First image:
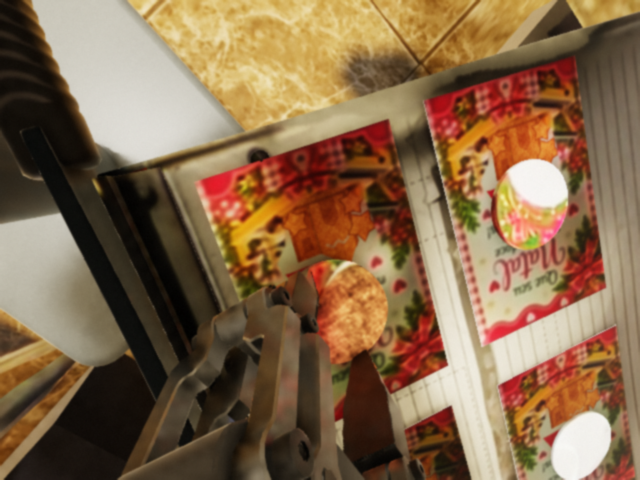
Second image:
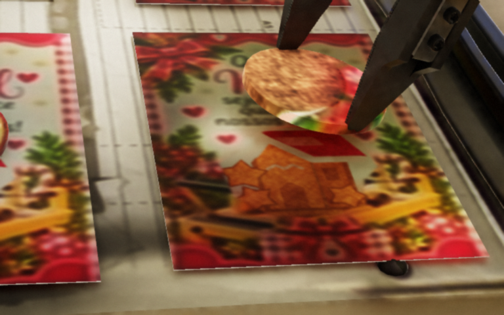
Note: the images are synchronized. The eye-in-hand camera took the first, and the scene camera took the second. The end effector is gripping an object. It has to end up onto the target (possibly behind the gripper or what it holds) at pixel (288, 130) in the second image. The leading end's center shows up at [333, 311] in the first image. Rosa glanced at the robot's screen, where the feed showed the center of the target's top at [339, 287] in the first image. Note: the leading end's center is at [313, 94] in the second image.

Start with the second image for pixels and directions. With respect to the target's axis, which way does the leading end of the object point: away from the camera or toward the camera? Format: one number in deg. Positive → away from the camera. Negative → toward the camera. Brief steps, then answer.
Leading end at [313, 94]
10 mm back along its center line: [320, 70]
If it were straight, that would be at [317, 69]
The difference has a component of 0.6 px away from the camera
At about 1.36 px/mm, that's 0.6 / 1.36 = 0.4 mm
Its tail end leans asin(0.4 / 10) = 2° that way, so its leading end points toward the camera
Final answer: -2
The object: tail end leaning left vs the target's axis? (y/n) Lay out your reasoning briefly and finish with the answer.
Leading end at [313, 94]
10 mm back along its center line: [320, 70]
If it were straight, that would be at [317, 69]
The difference has a component of 3.6 px right
At about 2.82 px/mm, that's 3.6 / 2.82 = 1.3 mm
Its tail end leans asin(1.3 / 10) = 7° that way, so its leading end points left
Final answer: no
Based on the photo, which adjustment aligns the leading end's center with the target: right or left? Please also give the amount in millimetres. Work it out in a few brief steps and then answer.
Leading end at [313, 94], target at [288, 130]
Gap along the axis ≈ 11.4 mm
Pushed straight on, it lands at [308, 120]
Its miss has a component of 18.6 px right
Scale that way ≈ 2.76 px/mm
Offset = 18.6 / 2.76 = 6.7 mm
Final answer: left, 6.7 mm
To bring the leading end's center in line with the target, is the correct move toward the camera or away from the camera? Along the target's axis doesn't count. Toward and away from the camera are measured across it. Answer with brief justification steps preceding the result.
The second image: leading end at [313, 94], target at [288, 130]
The first image: leading end at [333, 311], target at [339, 287]
Let g be the gap along the axis, d the offset away from the second image's camera, and s the offset to the right in the second image
s ≈ 6.7 mm
In the second image it looks 14.1 mm out along the axis: 0.85 g + 0.53 d - 0.01 s = 14.1
In the first image it looks 10.8 mm across the axis (down is positive): 0.72 d + 0.7 s = 10.8
Solving: g = 11.4 mm, d = 8.5 mm
Final answer: toward
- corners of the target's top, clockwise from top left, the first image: [191, 178], [389, 118], [449, 368], [293, 443]
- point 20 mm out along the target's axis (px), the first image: [352, 298]
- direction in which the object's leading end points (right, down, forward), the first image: [-0.13, -0.20, 0.97]
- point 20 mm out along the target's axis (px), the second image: [296, 82]
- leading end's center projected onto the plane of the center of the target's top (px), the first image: [327, 303]
